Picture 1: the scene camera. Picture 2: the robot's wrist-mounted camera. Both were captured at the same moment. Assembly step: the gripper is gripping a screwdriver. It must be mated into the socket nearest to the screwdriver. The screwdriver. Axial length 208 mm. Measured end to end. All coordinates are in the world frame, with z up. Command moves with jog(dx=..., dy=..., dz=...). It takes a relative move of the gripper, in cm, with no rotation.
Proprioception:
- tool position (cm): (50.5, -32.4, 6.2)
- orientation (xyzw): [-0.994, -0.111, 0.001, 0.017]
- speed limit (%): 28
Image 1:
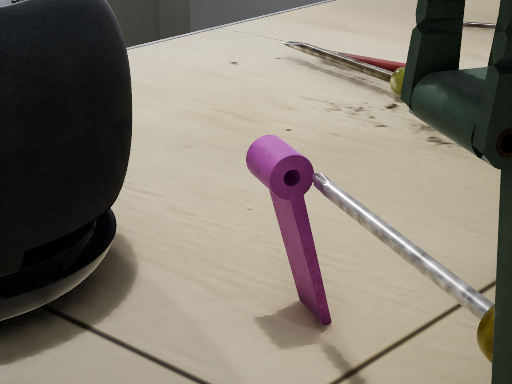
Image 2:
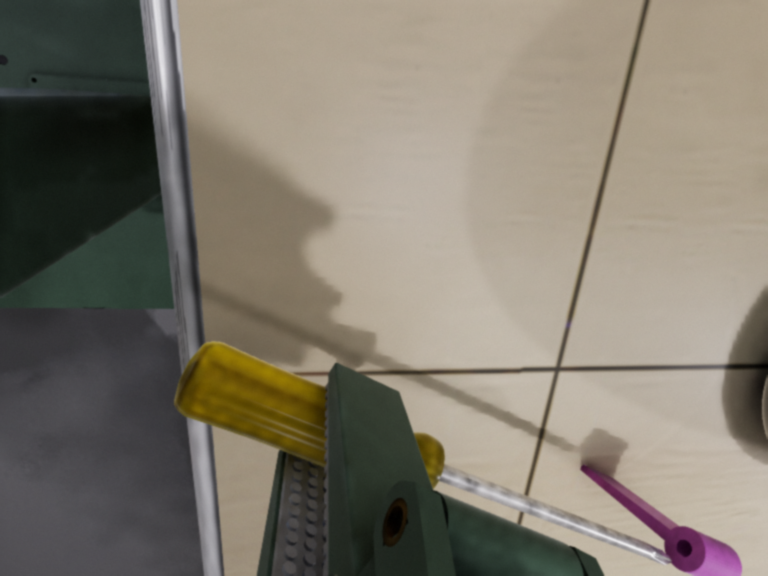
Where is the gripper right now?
(50.5, -32.4, 6.2)
